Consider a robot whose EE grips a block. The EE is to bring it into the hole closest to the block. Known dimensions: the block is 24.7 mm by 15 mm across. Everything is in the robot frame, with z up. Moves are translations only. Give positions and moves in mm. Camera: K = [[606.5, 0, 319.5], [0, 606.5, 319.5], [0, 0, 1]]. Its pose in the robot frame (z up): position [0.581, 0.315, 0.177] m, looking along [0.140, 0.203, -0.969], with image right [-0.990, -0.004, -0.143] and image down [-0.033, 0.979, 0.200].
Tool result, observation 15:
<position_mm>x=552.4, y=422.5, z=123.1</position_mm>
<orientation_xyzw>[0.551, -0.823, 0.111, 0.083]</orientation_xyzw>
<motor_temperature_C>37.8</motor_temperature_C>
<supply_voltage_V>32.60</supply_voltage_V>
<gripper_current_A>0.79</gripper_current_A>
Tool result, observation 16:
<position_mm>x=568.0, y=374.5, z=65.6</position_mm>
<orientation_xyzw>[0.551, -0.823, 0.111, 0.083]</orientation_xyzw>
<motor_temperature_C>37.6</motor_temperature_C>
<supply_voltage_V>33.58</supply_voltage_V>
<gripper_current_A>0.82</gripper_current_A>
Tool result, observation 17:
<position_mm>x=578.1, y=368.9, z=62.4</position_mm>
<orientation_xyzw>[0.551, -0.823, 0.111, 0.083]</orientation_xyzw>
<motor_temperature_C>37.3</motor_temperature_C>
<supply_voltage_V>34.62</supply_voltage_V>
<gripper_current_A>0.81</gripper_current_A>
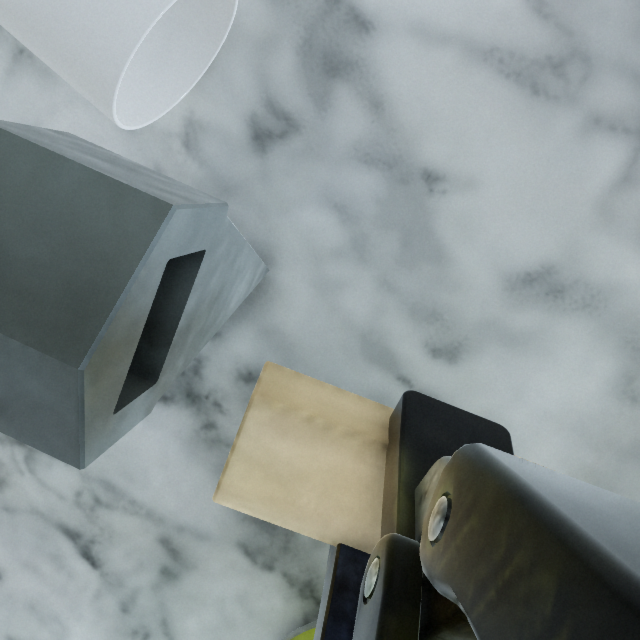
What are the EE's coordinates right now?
x=578.1, y=368.9, z=62.4
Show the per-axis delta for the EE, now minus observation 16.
x=10.1, y=-5.6, z=-3.2
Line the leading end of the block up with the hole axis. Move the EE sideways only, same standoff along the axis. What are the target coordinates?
x=571.9, y=354.1, z=73.0
